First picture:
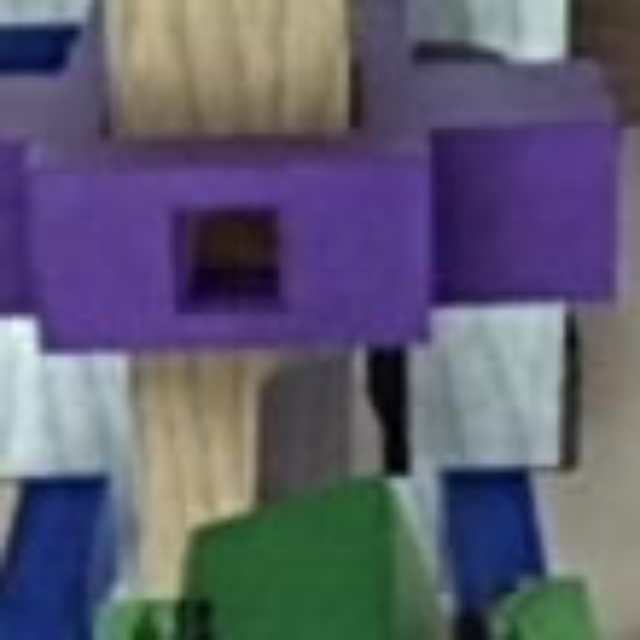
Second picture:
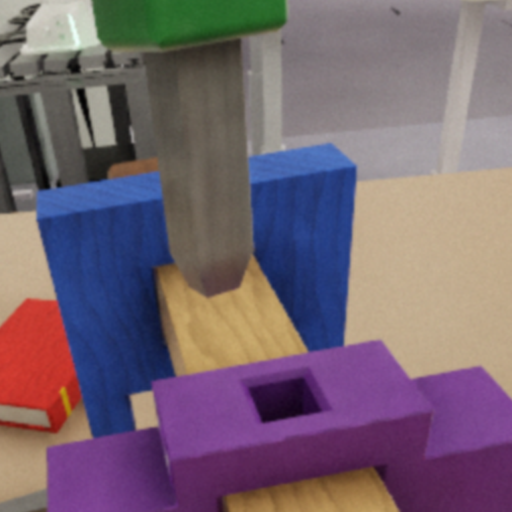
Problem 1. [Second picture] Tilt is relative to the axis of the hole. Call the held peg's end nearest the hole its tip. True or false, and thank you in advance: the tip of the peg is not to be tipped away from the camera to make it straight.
False

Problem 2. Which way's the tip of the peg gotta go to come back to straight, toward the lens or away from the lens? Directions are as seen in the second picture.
Away

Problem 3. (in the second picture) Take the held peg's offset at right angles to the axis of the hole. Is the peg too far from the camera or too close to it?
Too far from the camera, by 2.7 mm.

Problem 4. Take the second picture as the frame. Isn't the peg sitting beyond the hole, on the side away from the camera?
Yes

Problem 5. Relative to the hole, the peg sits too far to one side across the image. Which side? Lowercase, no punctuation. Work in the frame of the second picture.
left

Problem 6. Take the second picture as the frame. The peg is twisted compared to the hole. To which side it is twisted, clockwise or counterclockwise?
Counterclockwise
